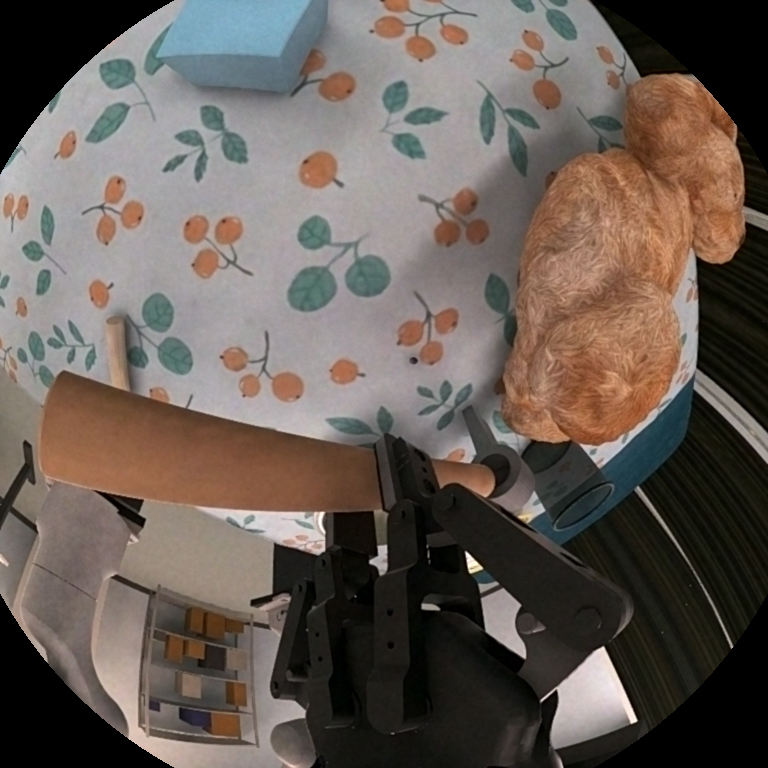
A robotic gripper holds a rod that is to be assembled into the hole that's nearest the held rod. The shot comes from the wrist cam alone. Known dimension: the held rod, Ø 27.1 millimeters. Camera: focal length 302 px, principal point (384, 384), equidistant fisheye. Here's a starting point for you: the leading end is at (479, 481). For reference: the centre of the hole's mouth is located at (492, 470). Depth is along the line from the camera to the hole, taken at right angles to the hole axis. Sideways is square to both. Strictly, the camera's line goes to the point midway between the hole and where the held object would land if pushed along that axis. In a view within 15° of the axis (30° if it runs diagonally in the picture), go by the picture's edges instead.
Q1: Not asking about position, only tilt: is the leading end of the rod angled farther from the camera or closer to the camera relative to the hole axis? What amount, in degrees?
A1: farther, 17°

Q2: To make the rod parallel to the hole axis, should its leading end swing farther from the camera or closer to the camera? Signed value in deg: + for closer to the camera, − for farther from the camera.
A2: 17

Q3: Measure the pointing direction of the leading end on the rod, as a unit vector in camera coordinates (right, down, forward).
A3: [0.64, 0.27, 0.72]

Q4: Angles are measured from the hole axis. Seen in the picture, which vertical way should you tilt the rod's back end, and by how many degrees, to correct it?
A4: Up, 13°

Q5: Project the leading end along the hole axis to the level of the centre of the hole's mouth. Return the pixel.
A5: (484, 486)

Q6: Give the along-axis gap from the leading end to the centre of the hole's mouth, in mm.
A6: 10.6 mm

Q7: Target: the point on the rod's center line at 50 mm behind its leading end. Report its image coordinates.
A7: (450, 482)

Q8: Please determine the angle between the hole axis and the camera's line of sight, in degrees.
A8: 33°
